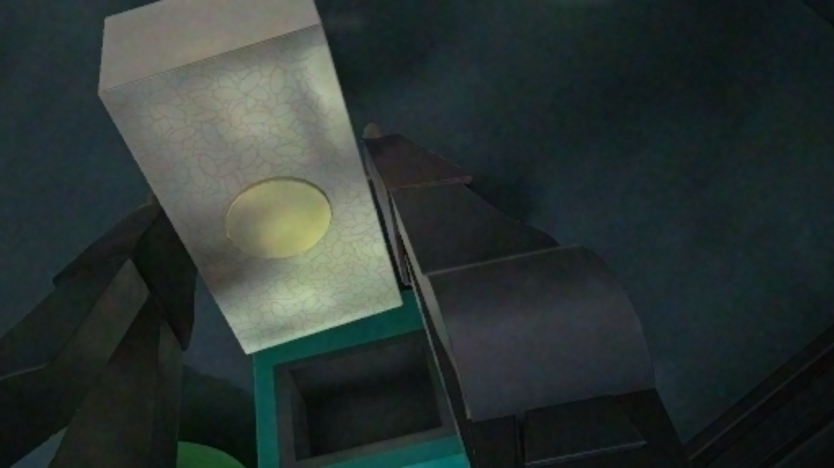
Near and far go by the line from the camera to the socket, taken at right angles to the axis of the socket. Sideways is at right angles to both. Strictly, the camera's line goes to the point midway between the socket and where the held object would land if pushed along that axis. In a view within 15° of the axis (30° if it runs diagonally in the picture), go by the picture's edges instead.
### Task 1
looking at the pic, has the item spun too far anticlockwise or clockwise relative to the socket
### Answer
anticlockwise

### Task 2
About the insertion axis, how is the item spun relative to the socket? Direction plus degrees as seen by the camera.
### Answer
CCW 5°

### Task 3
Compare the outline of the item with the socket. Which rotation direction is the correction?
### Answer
Clockwise

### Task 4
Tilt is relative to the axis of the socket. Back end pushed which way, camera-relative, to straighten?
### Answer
Toward the camera.

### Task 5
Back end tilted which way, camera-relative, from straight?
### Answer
Away from the camera.

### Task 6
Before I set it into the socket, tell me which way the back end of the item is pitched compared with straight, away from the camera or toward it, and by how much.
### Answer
Away from the camera by 2°

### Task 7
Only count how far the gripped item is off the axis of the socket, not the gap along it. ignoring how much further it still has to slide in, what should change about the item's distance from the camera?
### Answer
make it closer

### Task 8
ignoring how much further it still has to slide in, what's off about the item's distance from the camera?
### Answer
it's too far

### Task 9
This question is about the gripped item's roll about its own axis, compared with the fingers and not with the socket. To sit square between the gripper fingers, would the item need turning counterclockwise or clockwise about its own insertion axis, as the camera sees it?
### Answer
Clockwise

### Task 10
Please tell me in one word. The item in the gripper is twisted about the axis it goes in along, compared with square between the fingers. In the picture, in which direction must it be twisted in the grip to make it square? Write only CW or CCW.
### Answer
CW

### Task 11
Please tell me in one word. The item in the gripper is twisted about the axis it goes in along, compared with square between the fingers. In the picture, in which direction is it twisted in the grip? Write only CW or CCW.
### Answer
CCW
